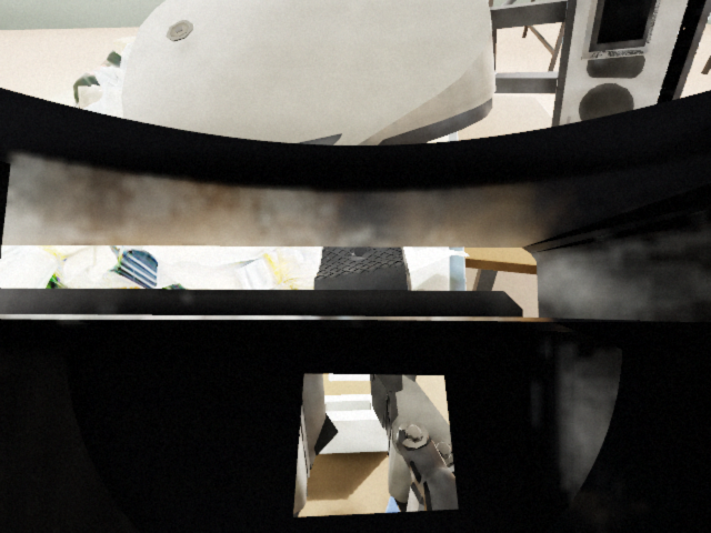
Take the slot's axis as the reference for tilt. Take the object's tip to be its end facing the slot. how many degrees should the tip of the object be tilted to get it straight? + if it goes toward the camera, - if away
-14°
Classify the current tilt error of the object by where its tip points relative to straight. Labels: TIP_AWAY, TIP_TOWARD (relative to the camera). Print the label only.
TIP_TOWARD
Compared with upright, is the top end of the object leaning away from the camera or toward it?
away
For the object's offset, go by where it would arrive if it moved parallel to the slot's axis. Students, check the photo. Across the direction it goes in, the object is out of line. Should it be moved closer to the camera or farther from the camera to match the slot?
Farther
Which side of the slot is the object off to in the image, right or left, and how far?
Right, 1.6 mm
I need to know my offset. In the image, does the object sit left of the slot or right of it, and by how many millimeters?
Right of it, 1.6 mm
